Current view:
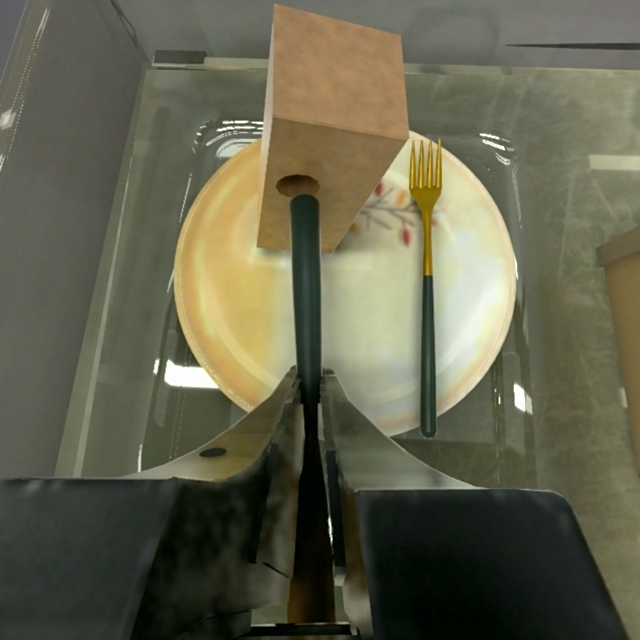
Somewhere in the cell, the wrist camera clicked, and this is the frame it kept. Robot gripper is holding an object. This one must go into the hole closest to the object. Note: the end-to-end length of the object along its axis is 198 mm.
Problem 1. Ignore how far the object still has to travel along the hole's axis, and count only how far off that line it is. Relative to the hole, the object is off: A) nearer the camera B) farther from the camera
B
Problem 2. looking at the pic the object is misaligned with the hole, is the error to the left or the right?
to the right
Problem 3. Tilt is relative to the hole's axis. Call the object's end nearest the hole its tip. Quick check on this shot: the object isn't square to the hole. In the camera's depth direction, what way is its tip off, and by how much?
Away from the camera, 2°
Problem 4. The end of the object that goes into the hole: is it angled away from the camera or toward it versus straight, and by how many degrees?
Away from the camera, 2°
